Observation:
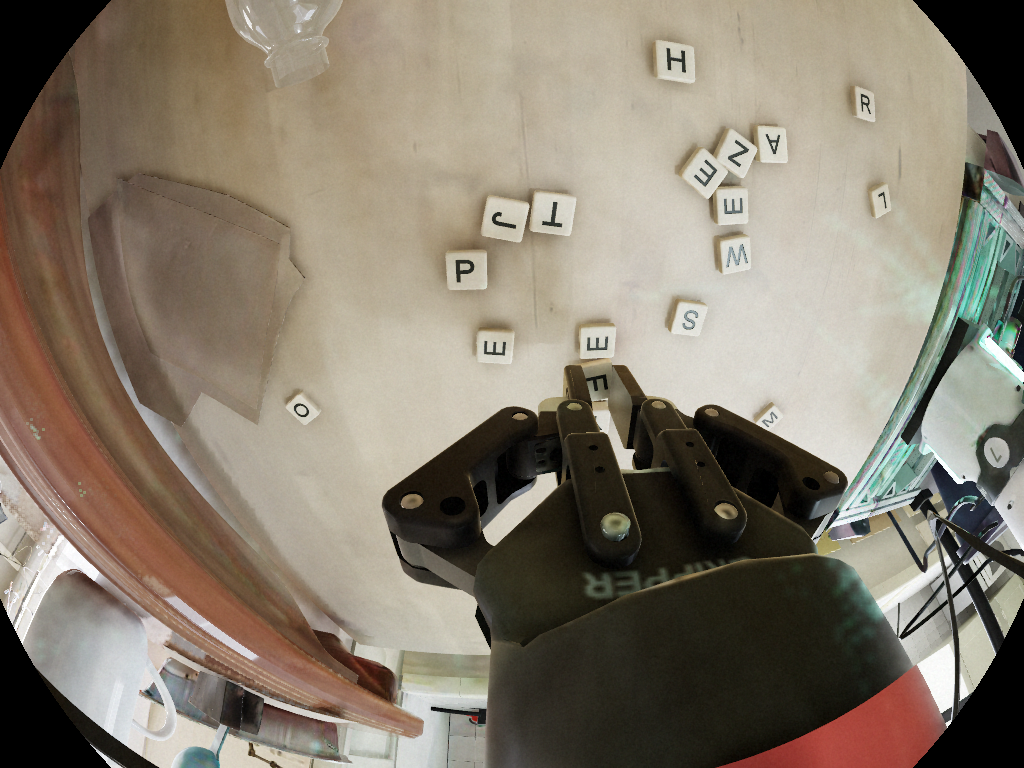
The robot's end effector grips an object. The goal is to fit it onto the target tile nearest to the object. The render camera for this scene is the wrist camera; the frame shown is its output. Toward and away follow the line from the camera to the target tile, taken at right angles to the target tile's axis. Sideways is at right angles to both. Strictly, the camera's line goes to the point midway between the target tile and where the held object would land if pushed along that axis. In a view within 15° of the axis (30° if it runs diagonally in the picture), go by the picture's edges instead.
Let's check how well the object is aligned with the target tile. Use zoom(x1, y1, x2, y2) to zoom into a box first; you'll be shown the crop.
zoom(510, 300, 640, 430)
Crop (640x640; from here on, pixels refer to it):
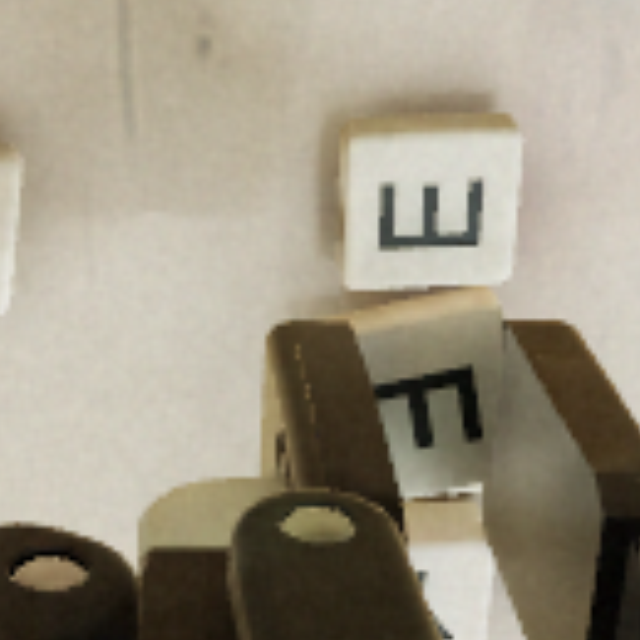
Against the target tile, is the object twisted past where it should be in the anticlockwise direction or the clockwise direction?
anticlockwise
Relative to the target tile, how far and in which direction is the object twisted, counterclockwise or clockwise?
It's twisted 11° counterclockwise.
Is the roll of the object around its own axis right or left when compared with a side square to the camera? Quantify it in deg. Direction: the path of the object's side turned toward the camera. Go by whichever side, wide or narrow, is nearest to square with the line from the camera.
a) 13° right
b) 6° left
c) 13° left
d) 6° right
d
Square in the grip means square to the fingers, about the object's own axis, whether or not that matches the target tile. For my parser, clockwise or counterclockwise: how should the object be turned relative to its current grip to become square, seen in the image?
clockwise
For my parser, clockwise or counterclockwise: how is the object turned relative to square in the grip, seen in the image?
counterclockwise
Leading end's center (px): [407, 390]
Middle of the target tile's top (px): [432, 212]
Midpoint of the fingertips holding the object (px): [412, 415]
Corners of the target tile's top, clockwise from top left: [346, 134], [526, 127], [513, 286], [341, 294]
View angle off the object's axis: 32°
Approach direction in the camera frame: [0.00, -0.56, 0.83]
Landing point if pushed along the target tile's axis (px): [357, 236]
